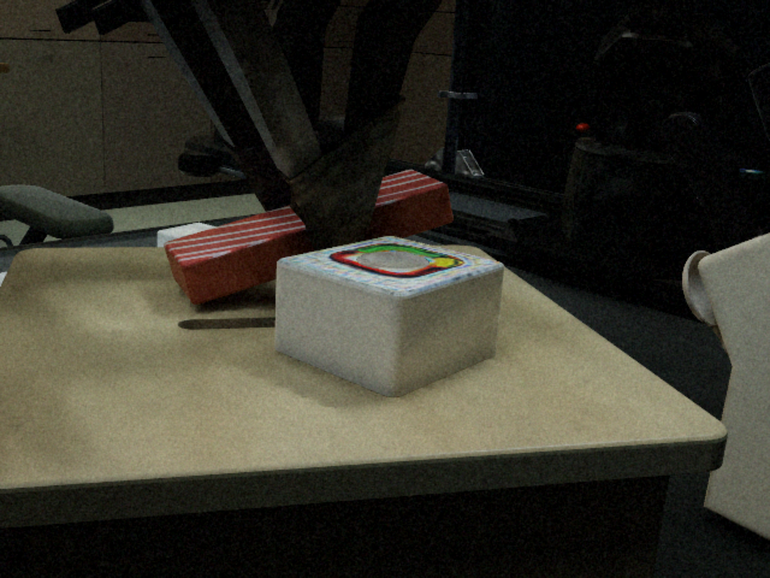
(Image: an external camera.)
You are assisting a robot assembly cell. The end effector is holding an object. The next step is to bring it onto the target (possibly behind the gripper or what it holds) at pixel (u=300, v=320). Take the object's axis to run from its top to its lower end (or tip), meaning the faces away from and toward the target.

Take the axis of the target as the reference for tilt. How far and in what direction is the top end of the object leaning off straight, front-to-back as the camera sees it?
5° toward the camera

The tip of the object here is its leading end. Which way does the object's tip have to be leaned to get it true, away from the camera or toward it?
Toward

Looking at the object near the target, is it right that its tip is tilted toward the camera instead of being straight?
No

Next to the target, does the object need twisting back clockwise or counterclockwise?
clockwise

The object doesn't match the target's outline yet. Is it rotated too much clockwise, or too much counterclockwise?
It's rotated too much counterclockwise.

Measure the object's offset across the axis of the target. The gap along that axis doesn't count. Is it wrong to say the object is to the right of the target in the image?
No

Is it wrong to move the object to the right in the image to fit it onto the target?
Yes

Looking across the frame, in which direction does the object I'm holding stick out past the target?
To the right.

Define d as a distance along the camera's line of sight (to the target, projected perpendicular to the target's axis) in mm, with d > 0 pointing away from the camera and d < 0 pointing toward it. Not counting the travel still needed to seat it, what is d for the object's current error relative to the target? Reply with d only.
25.7

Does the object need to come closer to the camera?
Yes.

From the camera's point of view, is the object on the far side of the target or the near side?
The far side

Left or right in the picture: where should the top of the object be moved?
Right
